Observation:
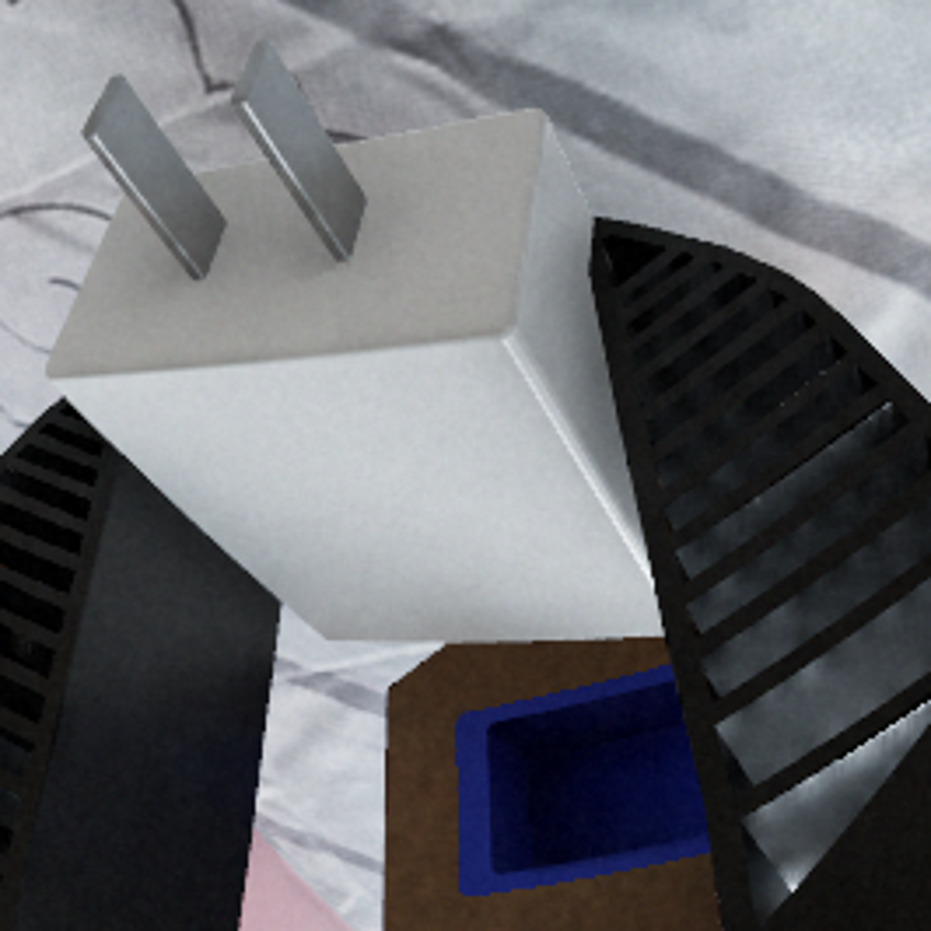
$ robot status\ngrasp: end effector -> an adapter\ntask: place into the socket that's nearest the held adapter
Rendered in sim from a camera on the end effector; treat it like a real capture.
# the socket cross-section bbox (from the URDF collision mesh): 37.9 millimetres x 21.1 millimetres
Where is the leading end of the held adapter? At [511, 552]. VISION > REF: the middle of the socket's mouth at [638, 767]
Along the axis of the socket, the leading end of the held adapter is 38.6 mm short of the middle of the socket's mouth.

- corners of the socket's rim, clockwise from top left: [486, 723], [779, 650], [811, 807], [491, 875]
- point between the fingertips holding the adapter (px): [417, 360]
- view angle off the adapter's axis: 34°
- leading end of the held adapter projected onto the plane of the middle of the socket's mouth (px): [635, 703]
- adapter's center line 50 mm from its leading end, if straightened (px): [236, 191]

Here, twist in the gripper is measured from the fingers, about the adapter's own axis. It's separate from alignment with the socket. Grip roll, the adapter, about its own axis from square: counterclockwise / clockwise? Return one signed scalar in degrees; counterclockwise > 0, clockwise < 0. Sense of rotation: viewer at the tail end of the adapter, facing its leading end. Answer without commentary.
-10

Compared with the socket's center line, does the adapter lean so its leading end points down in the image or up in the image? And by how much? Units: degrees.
up, 4°

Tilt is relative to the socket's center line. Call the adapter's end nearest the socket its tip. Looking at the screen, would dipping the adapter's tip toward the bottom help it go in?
Yes

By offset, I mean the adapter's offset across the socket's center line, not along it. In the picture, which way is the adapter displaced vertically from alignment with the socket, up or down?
Up

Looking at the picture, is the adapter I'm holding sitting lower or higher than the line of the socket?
higher

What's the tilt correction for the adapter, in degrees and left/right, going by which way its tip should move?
3° right

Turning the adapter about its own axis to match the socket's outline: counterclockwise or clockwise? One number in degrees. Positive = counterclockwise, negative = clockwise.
12

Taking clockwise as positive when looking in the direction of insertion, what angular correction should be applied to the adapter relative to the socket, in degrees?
-12°
